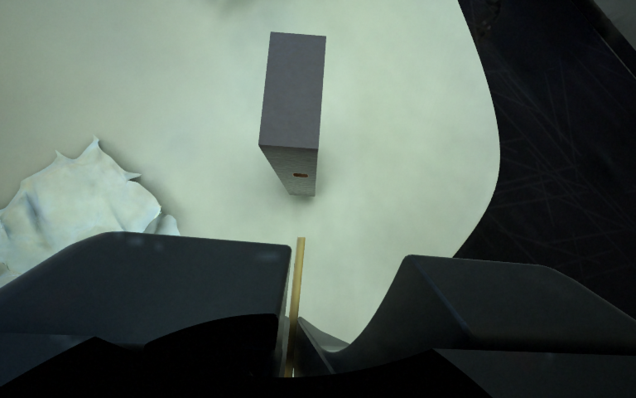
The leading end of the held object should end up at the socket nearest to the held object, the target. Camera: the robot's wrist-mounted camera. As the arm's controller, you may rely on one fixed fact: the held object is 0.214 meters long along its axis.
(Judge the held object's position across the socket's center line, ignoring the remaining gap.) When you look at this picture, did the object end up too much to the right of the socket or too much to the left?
right
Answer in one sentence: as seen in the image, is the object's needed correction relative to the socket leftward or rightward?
Its needed correction is leftward.
